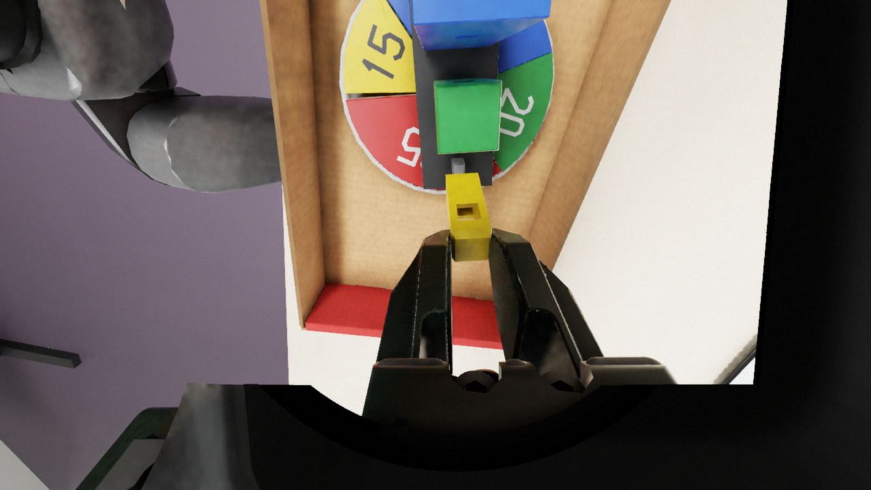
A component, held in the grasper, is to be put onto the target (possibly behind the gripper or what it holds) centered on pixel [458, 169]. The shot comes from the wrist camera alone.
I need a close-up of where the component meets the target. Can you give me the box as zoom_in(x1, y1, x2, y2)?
zoom_in(420, 150, 520, 250)
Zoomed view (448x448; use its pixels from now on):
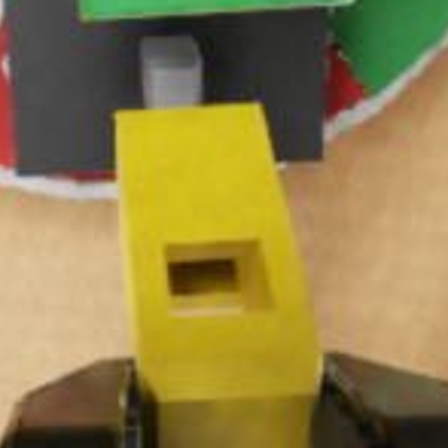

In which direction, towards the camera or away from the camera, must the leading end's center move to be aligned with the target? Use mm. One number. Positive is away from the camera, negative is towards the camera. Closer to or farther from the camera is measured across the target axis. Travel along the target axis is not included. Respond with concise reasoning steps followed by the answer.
Leading end at [187, 166], target at [175, 90]
Gap along the axis ≈ 25.4 mm
Pushed straight on, it lands at [168, 92]
Its miss has a component of 0.5 px away from the camera
Scale that way ≈ 8.42 px/mm
Offset = 0.5 / 8.42 = 0.1 mm
Final answer: -0.1

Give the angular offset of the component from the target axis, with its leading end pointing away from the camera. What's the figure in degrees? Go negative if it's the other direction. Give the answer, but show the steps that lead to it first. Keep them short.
Leading end at [187, 166]
30 mm back along its center line: [220, 374]
If it were straight, that would be at [218, 294]
The difference has a component of 83.9 px away from the camera
At about 10.85 px/mm, that's 83.9 / 10.85 = 7.7 mm
Its rear end leans asin(7.7 / 30) = 15° that way, so its leading end points towards the camera
Final answer: -15

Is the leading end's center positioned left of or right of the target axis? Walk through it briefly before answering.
Leading end at [187, 166], target at [175, 90]
Gap along the axis ≈ 25.4 mm
Pushed straight on, it lands at [168, 92]
Its miss has a component of 7.0 px left
Scale that way ≈ 8.67 px/mm
Offset = 7.0 / 8.67 = 0.8 mm
Final answer: Left
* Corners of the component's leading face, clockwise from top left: [115, 110], [260, 100], [253, 219], [118, 227]
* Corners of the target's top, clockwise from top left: [149, 67], [200, 64], [200, 113], [150, 116]
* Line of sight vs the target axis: 17°
